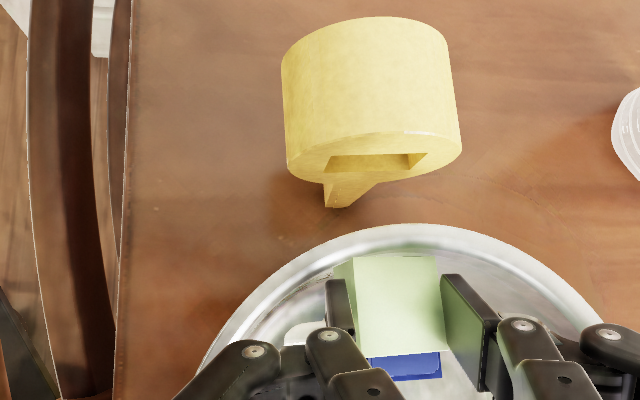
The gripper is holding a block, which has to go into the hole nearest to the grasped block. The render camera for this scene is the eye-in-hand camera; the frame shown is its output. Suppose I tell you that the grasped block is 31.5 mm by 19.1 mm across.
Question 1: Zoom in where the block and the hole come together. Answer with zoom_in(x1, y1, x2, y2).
zoom_in(180, 120, 460, 400)
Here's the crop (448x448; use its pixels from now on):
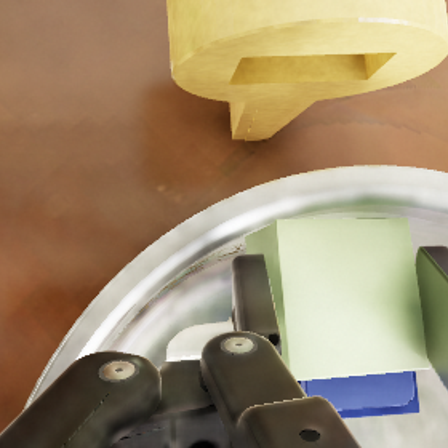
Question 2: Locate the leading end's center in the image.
(324, 226)
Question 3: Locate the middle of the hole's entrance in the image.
(309, 69)
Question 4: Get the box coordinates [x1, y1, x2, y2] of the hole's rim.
[228, 52, 398, 84]
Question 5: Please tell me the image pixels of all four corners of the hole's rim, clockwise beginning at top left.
(241, 57), (398, 52), (367, 79), (228, 84)
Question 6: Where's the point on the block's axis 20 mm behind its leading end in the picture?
(334, 318)
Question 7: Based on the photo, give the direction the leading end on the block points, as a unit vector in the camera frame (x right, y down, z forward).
[-0.07, -0.96, 0.29]
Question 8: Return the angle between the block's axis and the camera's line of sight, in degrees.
81
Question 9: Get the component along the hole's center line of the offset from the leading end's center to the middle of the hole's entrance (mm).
32.8
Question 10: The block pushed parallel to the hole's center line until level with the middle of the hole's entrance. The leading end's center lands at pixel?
(310, 84)
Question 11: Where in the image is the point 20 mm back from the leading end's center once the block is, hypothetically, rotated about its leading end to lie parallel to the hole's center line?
(334, 318)
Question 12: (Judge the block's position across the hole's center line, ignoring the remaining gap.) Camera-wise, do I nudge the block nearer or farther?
nearer
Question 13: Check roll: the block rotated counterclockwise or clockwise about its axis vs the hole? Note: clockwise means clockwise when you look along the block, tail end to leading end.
clockwise
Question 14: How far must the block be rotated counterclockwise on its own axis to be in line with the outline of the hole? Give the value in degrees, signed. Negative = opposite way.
11
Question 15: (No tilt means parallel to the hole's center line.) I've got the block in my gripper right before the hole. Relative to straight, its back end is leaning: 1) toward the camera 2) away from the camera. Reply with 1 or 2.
1
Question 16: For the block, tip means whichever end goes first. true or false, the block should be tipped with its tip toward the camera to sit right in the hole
true
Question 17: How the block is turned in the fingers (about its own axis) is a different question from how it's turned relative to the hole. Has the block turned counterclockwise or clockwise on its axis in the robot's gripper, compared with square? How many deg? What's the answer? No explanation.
16° clockwise
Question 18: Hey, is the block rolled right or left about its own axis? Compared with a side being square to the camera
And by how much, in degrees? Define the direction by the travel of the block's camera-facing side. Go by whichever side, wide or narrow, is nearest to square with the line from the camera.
27° right
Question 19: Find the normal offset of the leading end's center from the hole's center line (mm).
12.7
